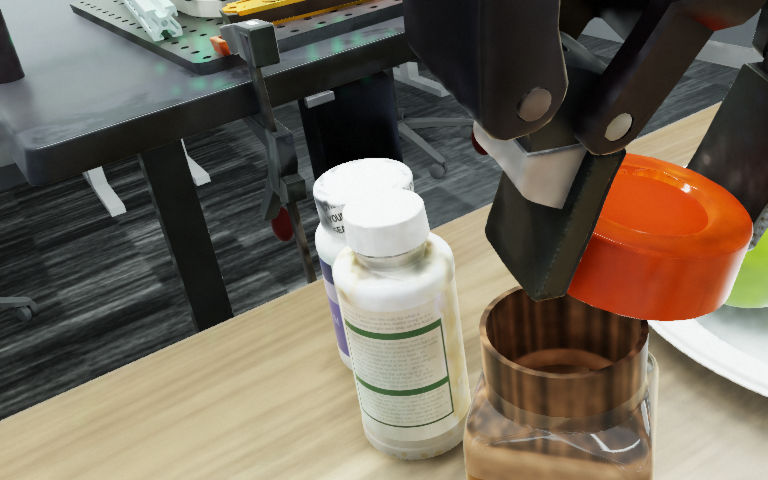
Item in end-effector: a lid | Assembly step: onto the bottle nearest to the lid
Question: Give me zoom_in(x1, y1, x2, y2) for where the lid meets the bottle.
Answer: zoom_in(298, 10, 768, 480)
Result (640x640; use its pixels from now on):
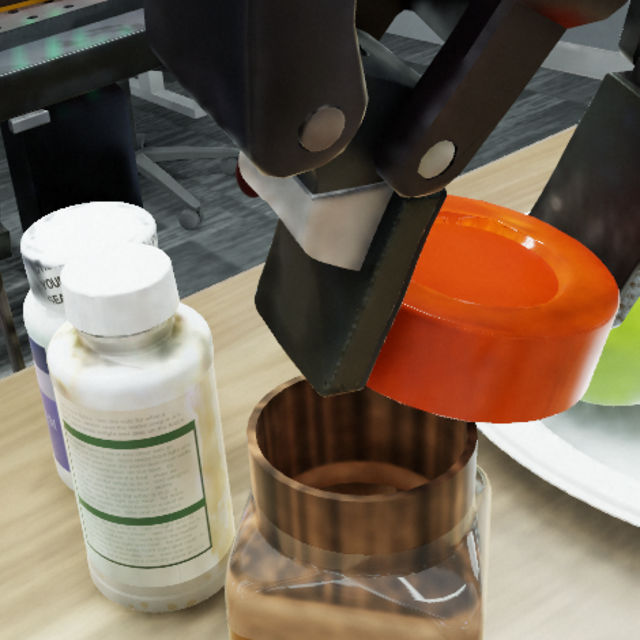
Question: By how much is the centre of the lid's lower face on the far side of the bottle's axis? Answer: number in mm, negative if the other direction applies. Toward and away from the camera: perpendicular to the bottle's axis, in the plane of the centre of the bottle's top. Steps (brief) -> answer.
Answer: Bottom at [444, 336], bottle at [358, 427]
Gap along the axis ≈ 14.3 mm
Pushed straight on, it lands at [443, 408]
Its miss has a component of 21.0 px away from the camera
Scale that way ≈ 3.6 px/mm
Offset = 21.0 / 3.6 = 5.8 mm
So: 5.8
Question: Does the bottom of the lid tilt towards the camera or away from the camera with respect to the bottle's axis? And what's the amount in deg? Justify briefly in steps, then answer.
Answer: Bottom at [444, 336]
10 mm back along its center line: [461, 284]
If it were straight, that would be at [445, 282]
The difference has a component of 0.2 px towards the camera
At about 3.2 px/mm, that's 0.2 / 3.2 = 0.1 mm
Its tail end leans asin(0.1 / 10) = 1° that way, so its bottom points away from the camera
So: Away, 1°
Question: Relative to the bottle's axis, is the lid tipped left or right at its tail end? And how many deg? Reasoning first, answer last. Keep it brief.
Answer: Bottom at [444, 336]
10 mm back along its center line: [461, 284]
If it were straight, that would be at [445, 282]
The difference has a component of 15.9 px right
At about 6.73 px/mm, that's 15.9 / 6.73 = 2.4 mm
Its tail end leans asin(2.4 / 10) = 14° that way, so its bottom points left
So: Right, 14°
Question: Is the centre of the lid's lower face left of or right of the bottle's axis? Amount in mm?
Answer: Right, 13.8 mm
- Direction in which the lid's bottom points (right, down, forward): [-0.09, 0.83, 0.55]
